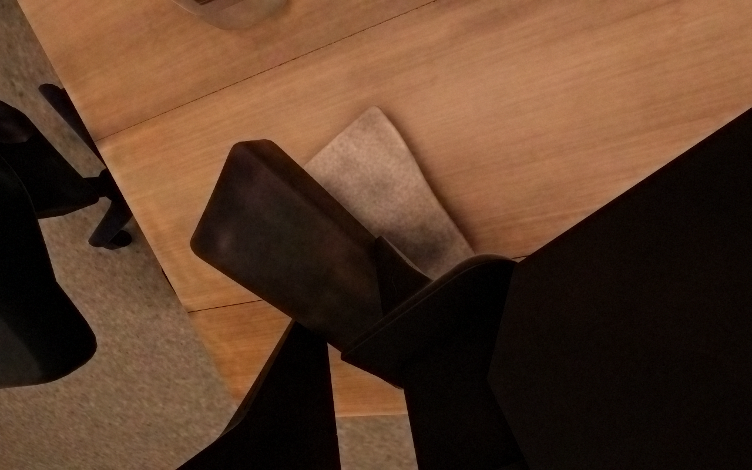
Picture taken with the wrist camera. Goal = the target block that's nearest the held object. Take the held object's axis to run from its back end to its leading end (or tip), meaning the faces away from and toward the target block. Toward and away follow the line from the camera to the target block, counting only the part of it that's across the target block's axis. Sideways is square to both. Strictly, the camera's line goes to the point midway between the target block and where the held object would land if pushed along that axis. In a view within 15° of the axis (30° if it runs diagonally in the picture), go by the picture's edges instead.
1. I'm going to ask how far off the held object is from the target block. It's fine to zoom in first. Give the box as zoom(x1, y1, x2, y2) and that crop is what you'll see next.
zoom(150, 0, 600, 450)
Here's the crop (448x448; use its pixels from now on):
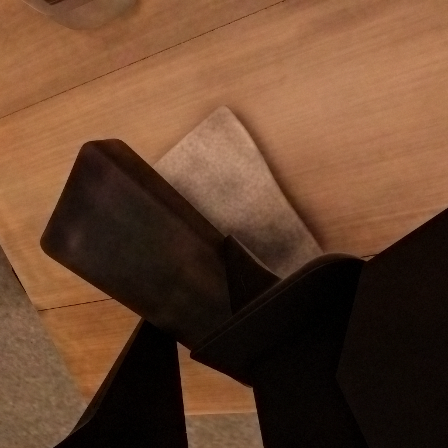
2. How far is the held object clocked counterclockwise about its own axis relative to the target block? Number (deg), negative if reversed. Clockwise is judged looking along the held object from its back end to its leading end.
8
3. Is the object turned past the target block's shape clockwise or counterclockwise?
counterclockwise
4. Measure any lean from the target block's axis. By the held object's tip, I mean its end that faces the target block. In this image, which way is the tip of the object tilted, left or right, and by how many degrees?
Left, 11 degrees
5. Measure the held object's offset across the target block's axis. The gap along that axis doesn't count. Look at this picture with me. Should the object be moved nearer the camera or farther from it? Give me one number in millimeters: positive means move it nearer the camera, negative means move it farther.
+22.1 mm
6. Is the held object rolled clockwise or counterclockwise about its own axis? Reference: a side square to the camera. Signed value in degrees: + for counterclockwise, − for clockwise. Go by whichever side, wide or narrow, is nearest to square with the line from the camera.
-34
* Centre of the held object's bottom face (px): (196, 267)
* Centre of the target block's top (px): (233, 222)
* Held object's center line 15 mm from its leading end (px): (193, 285)
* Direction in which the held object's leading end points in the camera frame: [-0.01, -0.43, 0.90]
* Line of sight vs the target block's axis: 17°
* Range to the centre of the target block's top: 14.8 cm
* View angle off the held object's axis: 34°
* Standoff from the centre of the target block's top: 31.7 mm
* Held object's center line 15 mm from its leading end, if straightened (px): (188, 281)
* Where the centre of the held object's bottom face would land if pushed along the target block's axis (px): (208, 245)
